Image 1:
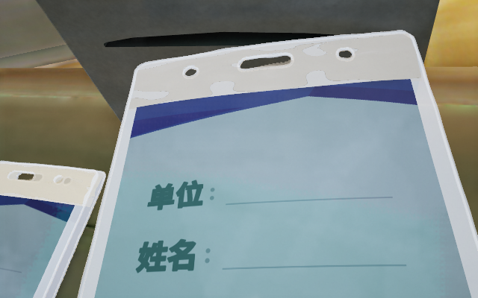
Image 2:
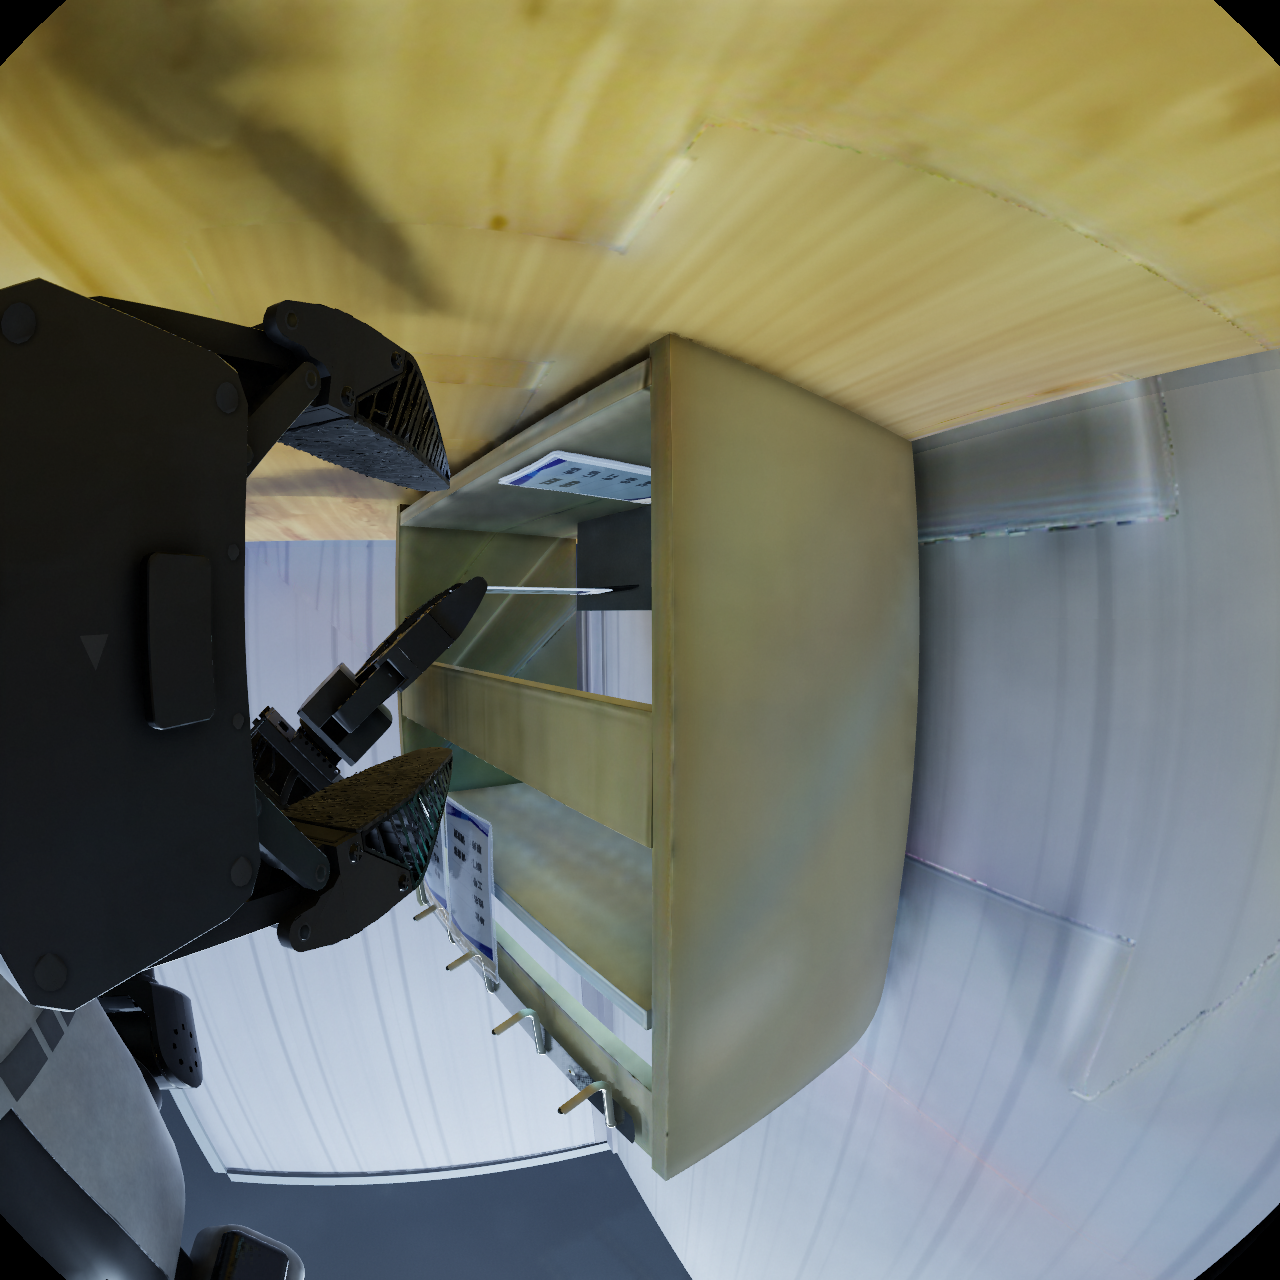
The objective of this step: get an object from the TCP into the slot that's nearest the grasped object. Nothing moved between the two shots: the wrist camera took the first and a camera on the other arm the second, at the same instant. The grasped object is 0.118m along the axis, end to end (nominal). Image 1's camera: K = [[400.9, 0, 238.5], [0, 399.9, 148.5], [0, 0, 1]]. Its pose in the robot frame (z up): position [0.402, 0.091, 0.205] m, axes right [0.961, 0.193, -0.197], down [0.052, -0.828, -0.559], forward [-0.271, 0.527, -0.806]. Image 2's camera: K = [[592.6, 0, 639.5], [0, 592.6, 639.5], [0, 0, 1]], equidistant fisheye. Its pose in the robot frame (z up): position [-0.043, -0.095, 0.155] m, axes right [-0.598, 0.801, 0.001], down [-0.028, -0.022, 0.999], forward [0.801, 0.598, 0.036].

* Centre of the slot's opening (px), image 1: [215, 39]
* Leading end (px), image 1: [265, 46]
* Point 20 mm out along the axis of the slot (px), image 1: [198, 90]
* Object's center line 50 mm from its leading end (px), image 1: [266, 218]
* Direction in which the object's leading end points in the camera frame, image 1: [0.03, -0.83, 0.56]
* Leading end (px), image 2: [595, 592]
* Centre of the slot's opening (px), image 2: [611, 589]
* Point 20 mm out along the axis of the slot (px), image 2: [591, 588]
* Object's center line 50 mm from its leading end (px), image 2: [538, 591]
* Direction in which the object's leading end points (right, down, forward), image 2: [0.89, -0.01, 0.46]
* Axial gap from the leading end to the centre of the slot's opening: 5.7 mm
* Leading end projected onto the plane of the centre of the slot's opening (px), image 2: [601, 592]
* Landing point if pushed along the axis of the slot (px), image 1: [268, 31]
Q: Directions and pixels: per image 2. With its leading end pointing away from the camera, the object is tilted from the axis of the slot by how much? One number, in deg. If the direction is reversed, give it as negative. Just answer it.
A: -9
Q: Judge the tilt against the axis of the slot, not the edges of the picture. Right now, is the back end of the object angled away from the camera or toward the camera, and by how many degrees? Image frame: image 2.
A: Away from the camera, 9 degrees
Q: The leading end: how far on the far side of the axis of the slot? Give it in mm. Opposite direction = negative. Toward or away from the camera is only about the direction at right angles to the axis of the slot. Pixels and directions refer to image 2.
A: +15.8
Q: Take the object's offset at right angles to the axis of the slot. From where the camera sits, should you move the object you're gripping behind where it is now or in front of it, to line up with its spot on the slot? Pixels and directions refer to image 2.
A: In front
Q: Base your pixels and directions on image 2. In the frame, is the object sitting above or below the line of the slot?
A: Below
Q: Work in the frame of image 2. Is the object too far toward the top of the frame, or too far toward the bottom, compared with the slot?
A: Too far toward the bottom
